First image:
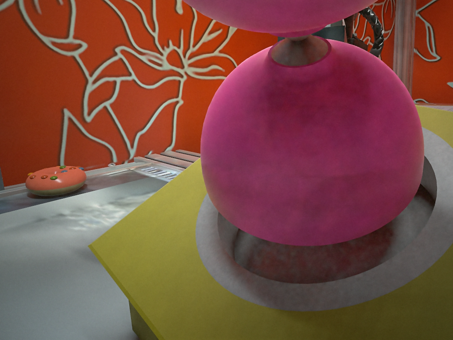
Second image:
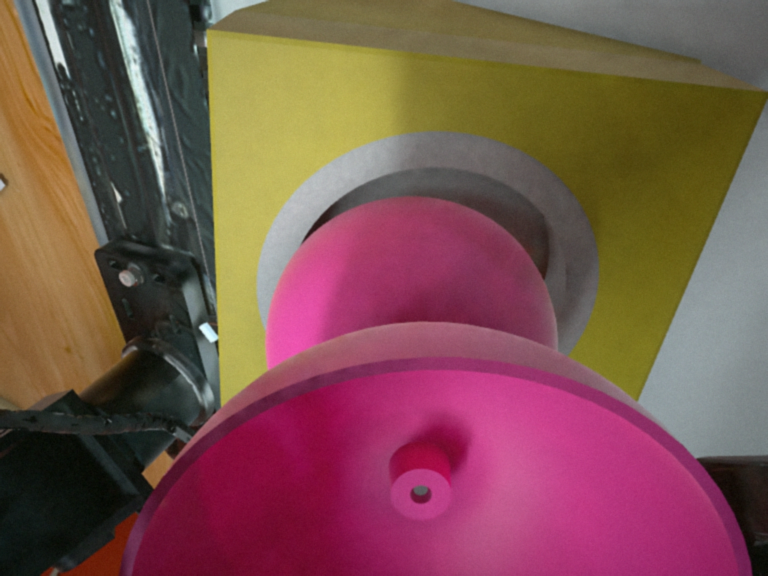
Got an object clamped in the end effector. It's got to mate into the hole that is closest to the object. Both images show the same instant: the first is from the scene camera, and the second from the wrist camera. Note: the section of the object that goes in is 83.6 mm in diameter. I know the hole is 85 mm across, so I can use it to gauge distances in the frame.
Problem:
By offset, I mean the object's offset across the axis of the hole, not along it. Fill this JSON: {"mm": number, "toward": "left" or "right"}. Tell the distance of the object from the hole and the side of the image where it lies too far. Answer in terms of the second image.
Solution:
{"mm": 7.0, "toward": "left"}

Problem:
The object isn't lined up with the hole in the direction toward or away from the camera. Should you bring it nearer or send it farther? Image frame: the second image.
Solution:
Nearer

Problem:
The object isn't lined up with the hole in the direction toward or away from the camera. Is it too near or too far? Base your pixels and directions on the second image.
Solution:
Too far

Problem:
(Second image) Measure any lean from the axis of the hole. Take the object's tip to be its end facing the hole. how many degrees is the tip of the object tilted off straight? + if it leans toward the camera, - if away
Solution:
-13°

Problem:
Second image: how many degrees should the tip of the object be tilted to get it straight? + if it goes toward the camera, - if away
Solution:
+13°

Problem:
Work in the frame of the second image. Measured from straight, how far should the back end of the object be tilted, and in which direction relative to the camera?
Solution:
13°, away from the camera
